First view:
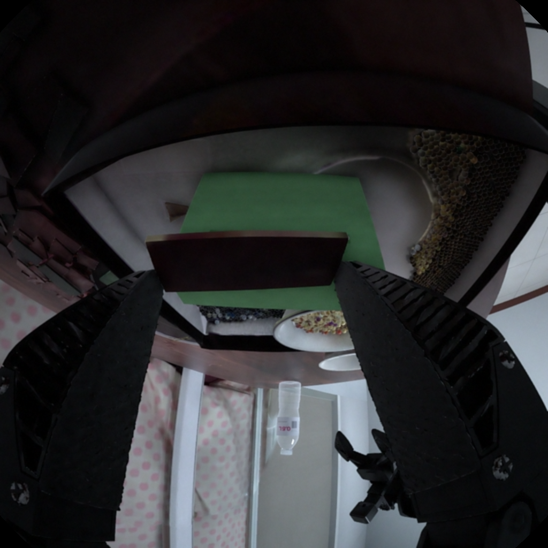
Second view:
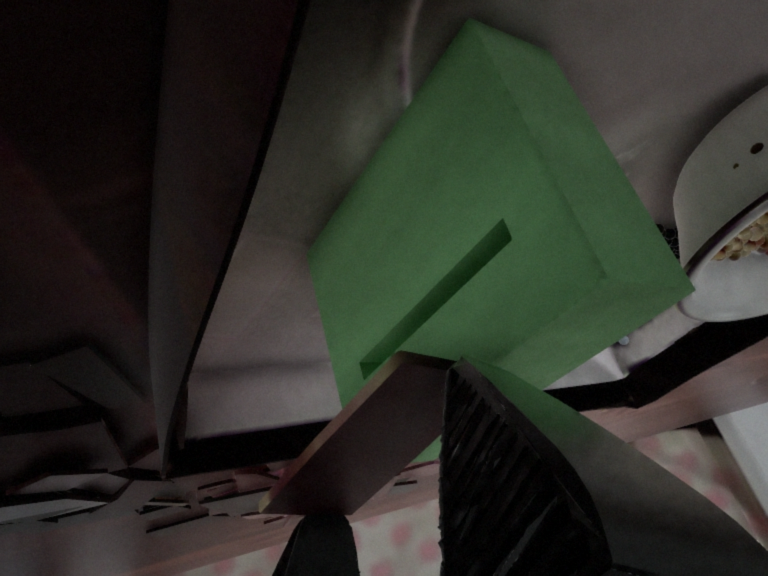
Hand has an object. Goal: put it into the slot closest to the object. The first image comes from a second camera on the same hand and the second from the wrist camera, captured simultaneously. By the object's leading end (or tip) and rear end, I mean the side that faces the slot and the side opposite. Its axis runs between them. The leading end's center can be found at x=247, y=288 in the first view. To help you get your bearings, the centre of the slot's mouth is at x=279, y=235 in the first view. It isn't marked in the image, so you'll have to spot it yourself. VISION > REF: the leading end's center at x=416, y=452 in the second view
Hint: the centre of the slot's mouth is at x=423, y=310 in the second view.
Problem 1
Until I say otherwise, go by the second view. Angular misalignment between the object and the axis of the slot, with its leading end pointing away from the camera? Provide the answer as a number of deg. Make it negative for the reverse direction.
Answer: -0.3
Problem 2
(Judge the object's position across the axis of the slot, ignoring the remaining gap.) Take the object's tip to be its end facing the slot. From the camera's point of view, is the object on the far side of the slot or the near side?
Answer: The near side
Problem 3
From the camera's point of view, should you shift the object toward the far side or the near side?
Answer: The far side
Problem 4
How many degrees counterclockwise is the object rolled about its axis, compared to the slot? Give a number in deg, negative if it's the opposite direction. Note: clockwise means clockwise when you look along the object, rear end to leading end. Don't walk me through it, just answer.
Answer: 7.4
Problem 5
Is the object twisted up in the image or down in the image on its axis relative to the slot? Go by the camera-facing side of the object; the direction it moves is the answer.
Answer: Up
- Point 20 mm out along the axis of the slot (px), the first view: x=279, y=199
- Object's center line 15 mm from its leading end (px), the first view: x=246, y=257
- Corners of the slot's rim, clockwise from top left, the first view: x=209, y=229, x=349, y=234, x=351, y=243, x=207, y=238
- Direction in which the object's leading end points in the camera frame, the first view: [-0.06, 0.66, 0.75]
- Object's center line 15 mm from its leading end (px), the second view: x=356, y=447
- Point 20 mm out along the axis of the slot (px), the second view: x=349, y=305
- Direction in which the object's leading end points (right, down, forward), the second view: [0.83, 0.21, 0.52]
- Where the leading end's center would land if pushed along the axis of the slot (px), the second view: x=438, y=450
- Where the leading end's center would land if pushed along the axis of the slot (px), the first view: x=248, y=296
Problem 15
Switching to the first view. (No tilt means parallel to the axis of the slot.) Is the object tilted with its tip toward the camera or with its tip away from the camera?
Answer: It's tilted 7.1° with its tip toward the camera.
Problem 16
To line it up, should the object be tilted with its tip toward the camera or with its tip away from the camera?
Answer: Tilt it 7.1° with its tip away from the camera.
